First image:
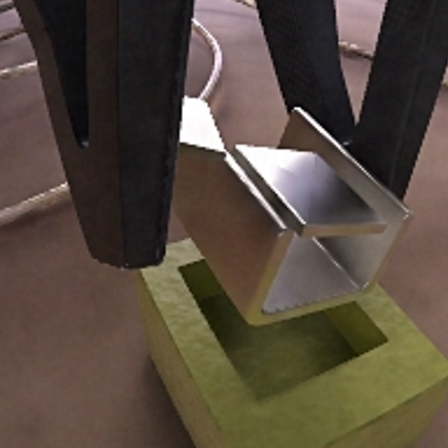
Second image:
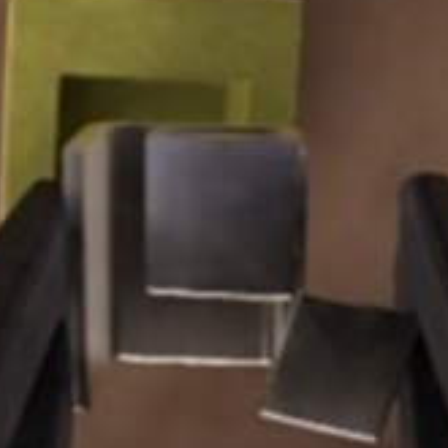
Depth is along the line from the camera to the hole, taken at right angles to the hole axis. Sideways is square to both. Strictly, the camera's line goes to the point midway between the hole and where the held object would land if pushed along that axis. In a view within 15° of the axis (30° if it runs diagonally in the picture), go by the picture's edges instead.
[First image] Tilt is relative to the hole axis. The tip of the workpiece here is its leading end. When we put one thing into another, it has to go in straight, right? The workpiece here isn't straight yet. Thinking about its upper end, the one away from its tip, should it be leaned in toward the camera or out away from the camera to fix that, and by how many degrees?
In toward the camera, 7 degrees.
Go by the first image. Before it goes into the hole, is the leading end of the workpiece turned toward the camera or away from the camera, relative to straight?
toward
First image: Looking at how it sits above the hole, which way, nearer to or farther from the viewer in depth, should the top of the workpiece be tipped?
Toward the viewer
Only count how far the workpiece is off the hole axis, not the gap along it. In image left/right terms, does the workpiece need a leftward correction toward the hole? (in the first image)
No
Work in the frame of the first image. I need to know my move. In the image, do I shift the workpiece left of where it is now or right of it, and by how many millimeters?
Right of it, 4.4 mm
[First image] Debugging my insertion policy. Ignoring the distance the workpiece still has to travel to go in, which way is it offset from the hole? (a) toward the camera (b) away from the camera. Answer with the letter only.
b
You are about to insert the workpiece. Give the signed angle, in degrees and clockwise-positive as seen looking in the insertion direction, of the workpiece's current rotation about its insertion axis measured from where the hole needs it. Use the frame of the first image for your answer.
-3°
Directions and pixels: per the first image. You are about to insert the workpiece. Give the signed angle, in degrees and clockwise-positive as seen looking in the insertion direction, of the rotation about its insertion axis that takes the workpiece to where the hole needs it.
+3°
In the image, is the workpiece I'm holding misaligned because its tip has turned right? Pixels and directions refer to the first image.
No
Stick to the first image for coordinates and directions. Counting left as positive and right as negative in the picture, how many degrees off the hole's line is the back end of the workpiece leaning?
-14°
